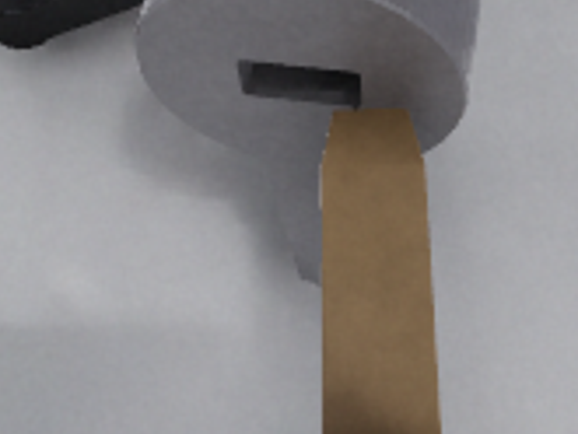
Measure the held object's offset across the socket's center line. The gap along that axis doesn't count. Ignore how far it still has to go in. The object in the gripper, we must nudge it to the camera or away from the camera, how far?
To the camera, 1.3 mm.
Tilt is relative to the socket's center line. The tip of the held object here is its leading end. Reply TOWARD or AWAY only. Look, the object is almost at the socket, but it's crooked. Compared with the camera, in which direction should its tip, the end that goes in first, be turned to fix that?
TOWARD
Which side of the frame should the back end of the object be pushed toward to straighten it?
Left
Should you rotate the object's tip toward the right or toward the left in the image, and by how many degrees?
Toward the right, 9.3°
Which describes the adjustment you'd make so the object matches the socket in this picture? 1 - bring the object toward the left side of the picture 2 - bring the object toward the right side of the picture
1
